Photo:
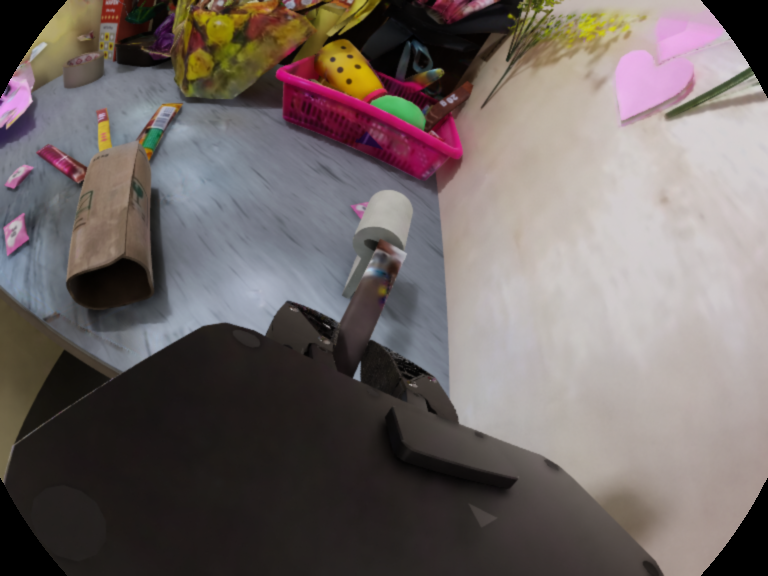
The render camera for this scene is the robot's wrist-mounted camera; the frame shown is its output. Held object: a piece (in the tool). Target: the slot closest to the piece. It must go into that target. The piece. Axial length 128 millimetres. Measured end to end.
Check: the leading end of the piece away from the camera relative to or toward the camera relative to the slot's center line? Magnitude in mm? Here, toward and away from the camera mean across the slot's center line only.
Toward, 8.2 mm

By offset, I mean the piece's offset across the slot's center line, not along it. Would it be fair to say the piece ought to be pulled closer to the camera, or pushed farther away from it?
pushed

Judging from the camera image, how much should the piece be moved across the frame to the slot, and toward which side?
10.8 mm toward the left

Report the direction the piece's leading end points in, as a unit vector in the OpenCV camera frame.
[0.36, -0.80, 0.48]

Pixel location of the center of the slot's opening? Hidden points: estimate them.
(377, 247)

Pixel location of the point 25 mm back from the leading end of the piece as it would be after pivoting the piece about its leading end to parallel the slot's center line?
(387, 270)

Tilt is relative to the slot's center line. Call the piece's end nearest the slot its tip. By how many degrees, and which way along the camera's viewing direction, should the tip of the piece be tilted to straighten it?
12° away from the camera

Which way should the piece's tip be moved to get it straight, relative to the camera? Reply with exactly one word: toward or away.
away

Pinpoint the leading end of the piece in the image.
(393, 246)

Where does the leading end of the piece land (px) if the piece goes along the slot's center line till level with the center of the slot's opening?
(394, 243)

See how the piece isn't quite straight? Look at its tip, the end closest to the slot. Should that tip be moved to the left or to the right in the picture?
Left

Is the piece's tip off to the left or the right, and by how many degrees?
The right, 8°

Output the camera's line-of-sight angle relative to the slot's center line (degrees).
43°
